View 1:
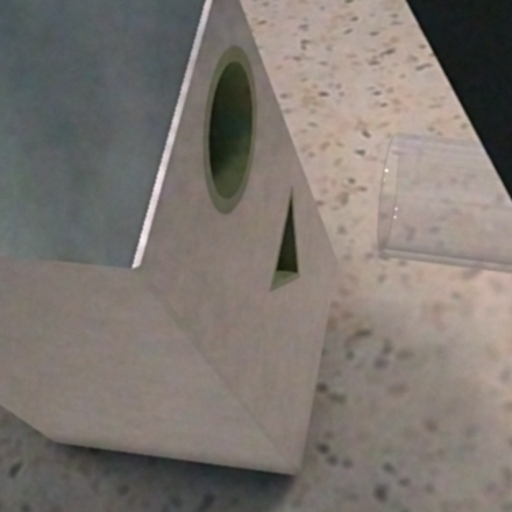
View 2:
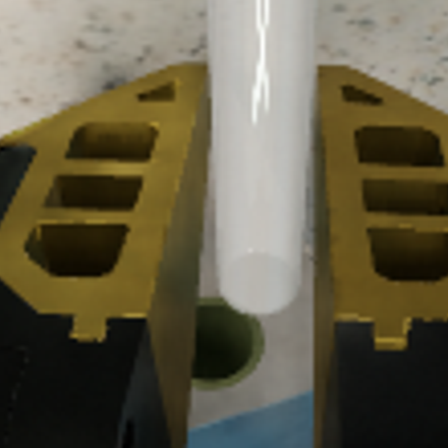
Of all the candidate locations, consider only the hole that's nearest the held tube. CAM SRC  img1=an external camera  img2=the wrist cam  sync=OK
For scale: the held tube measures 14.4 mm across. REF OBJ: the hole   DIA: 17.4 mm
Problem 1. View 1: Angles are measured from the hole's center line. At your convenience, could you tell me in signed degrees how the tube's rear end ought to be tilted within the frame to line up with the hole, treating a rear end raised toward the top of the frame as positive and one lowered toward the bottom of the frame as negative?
+2.4°
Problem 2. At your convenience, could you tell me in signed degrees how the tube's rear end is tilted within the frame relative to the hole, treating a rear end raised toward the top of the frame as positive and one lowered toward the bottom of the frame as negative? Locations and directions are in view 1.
-2.4°
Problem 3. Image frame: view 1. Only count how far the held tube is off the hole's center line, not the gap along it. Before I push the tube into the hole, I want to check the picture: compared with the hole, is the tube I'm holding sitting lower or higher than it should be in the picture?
lower
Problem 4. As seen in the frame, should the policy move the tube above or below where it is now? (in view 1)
Above
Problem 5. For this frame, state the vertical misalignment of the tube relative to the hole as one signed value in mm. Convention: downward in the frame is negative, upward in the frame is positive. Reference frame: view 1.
-6.3 mm
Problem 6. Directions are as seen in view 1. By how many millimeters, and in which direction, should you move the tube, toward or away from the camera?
7.0 mm away from the camera
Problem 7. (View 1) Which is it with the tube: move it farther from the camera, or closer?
Move it farther from the camera, 7.0 mm.
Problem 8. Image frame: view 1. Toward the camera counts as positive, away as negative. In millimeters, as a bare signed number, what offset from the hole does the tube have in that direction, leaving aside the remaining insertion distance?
7.0
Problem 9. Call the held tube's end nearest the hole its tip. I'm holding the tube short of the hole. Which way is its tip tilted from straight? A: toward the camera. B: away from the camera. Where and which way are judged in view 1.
A
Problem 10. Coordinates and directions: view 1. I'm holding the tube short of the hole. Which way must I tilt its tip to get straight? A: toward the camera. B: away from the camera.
B
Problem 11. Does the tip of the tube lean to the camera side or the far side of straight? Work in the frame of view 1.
It leans to the camera side, by 2.0°.
